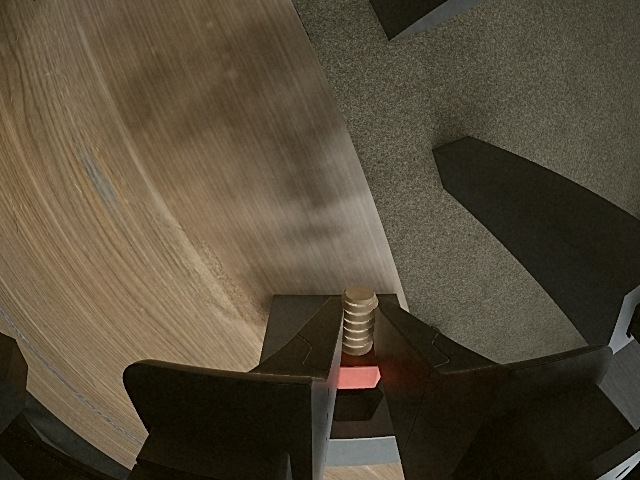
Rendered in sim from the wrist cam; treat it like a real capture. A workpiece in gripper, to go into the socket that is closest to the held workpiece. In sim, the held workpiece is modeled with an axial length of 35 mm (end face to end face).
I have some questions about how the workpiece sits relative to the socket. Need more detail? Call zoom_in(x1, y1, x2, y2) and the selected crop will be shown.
zoom_in(240, 240, 480, 480)
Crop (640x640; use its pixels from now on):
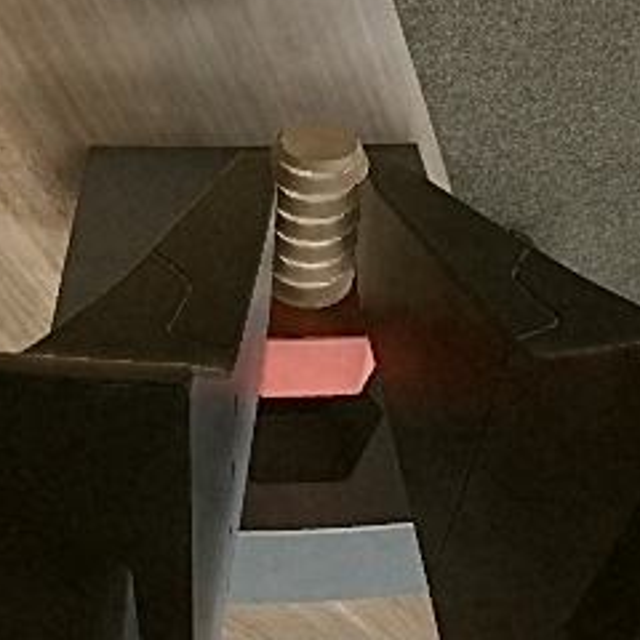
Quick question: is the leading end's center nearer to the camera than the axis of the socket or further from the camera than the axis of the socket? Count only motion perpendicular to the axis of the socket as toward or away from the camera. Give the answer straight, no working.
nearer
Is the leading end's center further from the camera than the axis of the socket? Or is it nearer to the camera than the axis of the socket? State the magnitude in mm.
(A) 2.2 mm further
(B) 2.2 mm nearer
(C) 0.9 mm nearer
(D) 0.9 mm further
B
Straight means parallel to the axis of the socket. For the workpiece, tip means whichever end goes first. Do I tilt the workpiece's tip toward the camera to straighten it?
No.
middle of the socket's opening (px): (296, 415)
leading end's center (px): (302, 337)
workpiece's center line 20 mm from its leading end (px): (312, 234)
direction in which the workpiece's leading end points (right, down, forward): [-0.01, 0.93, 0.37]
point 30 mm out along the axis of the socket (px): (308, 308)
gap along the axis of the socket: 25.6 mm
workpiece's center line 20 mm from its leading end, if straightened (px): (311, 245)
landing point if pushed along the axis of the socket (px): (292, 425)
